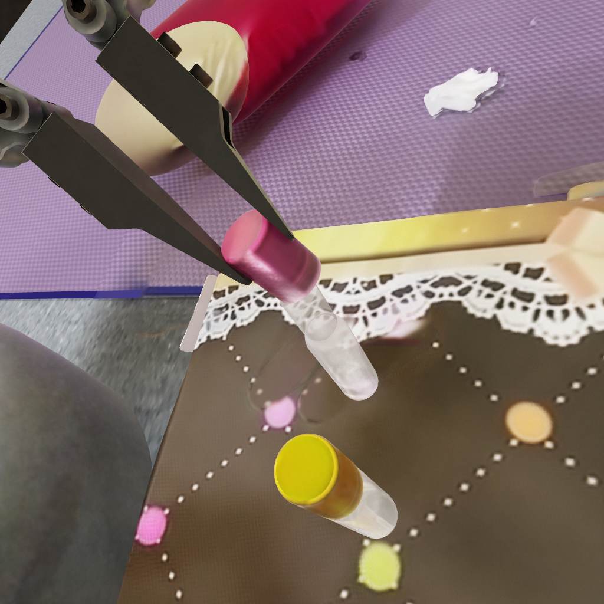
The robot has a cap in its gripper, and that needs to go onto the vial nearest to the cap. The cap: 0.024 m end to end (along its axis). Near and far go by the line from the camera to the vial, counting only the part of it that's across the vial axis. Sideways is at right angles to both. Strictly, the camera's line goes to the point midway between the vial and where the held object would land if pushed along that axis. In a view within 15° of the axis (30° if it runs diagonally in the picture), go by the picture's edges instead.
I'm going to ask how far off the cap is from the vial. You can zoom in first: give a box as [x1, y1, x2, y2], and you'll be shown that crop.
[210, 190, 340, 320]
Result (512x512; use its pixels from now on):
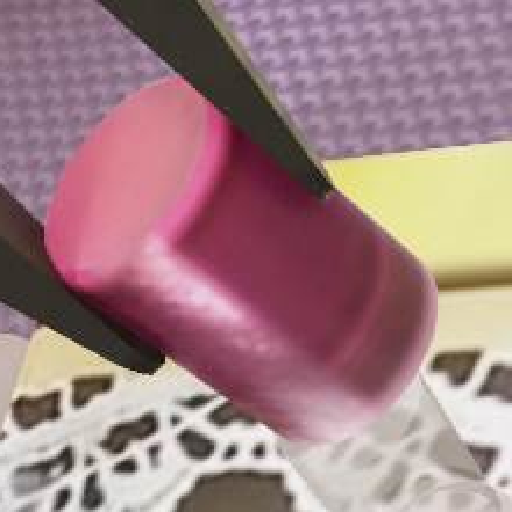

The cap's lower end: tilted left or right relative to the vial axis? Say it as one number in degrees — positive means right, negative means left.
15

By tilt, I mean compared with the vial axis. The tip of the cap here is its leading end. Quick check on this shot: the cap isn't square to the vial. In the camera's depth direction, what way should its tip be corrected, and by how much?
Away from the camera, 11°

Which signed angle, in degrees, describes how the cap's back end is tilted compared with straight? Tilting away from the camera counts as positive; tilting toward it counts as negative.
+11°

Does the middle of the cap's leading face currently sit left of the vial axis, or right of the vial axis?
right

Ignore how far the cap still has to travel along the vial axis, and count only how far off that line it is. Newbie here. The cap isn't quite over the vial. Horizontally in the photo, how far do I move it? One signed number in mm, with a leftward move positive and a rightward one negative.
+2.6 mm
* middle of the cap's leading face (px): (348, 347)
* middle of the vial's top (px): (345, 402)
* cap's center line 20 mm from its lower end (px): (162, 203)
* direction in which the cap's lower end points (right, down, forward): [0.62, 0.46, 0.63]
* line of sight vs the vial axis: 39 degrees
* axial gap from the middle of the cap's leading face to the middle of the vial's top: 0.63 cm
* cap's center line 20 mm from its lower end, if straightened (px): (238, 182)
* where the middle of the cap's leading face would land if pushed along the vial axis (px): (378, 391)
